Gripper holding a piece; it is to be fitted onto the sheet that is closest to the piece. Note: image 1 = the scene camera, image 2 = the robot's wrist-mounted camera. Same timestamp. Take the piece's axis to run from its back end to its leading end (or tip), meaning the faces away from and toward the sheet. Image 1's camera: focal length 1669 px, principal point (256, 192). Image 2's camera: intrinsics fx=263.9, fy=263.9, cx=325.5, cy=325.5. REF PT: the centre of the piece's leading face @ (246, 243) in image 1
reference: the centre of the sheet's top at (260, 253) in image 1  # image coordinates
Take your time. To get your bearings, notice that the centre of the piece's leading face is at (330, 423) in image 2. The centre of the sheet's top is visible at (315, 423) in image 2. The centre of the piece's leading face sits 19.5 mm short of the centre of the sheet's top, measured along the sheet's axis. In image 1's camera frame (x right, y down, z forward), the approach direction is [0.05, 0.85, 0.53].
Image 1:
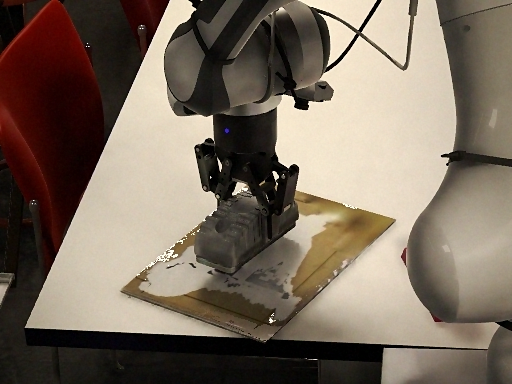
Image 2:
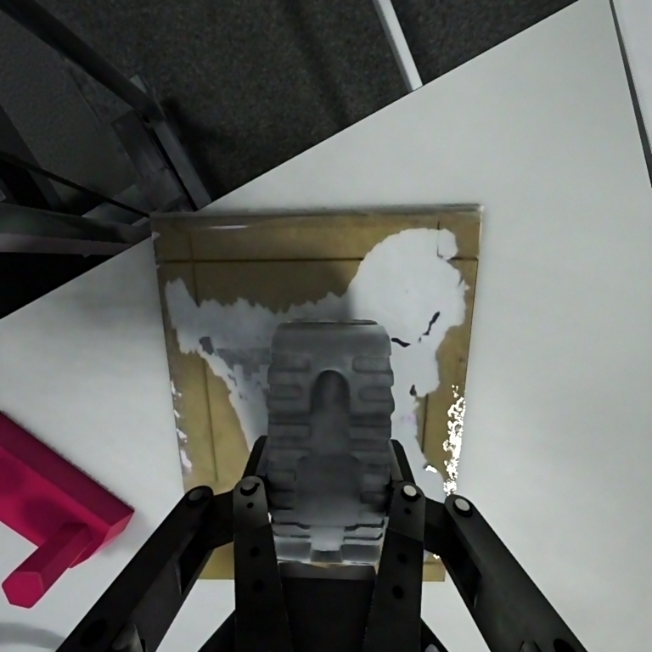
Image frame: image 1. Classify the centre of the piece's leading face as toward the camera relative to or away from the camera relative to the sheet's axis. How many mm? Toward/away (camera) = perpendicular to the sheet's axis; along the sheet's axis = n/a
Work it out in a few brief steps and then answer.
Image 1: leading end at (246, 243), sheet at (260, 253)
Image 2: leading end at (330, 423), sheet at (315, 423)
Let g be the gap along the axis, d the offset away from image 1's camera, and s the offset to the right in image 1
s ≈ -16.1 mm
In image 1 it looks 14.0 mm out along the axis: 0.83 g + 0.56 d = 14.0
In image 2 it looks 9.4 mm across the axis (right is positive): 0.67 d - 0.74 s = 9.4
Solving: g = 19.4 mm, d = -3.8 mm
Final answer: toward, 3.8 mm
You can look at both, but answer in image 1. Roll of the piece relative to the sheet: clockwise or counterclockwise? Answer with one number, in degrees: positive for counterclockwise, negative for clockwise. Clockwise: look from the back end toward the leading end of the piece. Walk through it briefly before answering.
Across its leading end, its midline runs from (228, 236) to (265, 249)
Matched to the sheet, that would run from (228, 237) to (265, 249)
So it's rolled about 1° clockwise
Final answer: -1
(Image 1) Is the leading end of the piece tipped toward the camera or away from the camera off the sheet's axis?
toward
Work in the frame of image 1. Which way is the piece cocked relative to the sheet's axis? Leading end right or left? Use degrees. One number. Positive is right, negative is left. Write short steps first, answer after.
Leading end at (246, 243)
50 mm back along its center line: (245, 206)
If it were straight, that would be at (244, 208)
The difference has a component of 1.4 px right
At about 0.84 px/mm, that's 1.4 / 0.84 = 1.7 mm
Its back end leans asin(1.7 / 50) = 2° that way, so its leading end points left
Final answer: -2
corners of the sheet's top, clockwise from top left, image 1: (117, 290), (255, 176), (396, 219), (266, 343)
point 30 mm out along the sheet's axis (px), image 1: (259, 233)
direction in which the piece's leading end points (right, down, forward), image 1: [0.02, 0.88, 0.48]
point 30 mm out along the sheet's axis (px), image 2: (312, 451)
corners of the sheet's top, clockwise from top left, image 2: (143, 208), (486, 204), (446, 585), (194, 579)
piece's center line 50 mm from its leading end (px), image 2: (330, 490)
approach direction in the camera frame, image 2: [0.02, -0.20, 0.98]
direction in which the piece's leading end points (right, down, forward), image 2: [0.02, -0.26, 0.96]
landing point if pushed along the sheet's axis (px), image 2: (330, 408)
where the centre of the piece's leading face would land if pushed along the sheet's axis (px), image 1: (247, 256)
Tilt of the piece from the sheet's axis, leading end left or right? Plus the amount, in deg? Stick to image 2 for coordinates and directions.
left, 1°
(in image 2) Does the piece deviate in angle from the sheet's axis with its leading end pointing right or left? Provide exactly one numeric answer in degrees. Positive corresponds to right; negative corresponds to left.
-1
